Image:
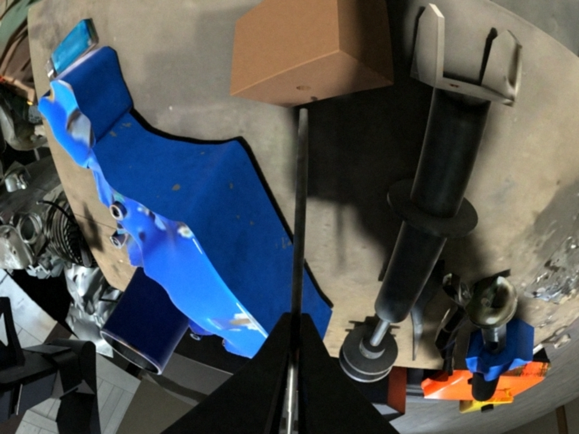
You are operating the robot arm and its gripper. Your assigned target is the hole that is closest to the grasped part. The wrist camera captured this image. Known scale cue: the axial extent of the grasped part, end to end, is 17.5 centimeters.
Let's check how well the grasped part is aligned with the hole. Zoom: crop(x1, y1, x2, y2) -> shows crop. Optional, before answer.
crop(230, 70, 370, 210)
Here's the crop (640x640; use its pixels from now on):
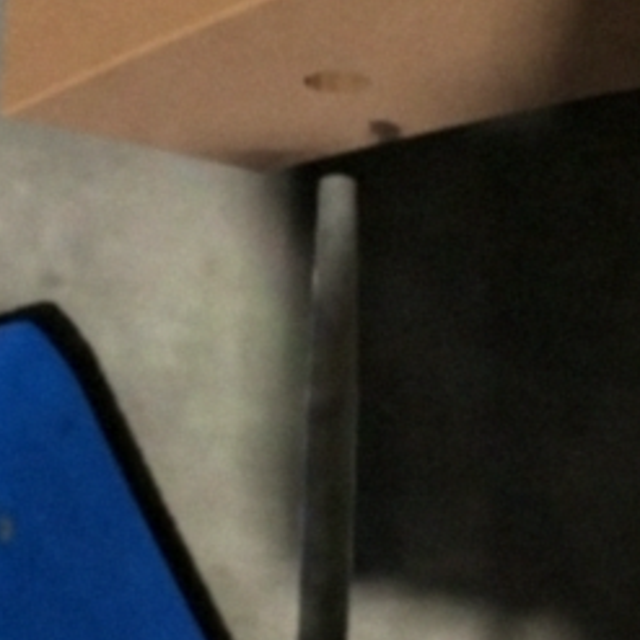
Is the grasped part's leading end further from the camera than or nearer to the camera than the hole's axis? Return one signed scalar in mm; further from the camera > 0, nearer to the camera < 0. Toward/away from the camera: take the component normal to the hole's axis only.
-3
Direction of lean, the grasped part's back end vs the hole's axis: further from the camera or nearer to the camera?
nearer
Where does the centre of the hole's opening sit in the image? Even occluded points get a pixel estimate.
(337, 82)
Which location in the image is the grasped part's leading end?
(338, 182)
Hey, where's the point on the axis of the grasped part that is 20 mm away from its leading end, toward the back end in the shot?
(331, 407)
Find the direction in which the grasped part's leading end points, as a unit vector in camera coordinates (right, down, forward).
[0.04, -1.00, -0.03]
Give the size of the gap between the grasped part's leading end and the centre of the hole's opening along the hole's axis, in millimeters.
10
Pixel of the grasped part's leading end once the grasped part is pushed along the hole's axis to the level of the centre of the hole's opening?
(339, 72)
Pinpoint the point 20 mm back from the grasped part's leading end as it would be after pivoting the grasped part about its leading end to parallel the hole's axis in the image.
(334, 410)
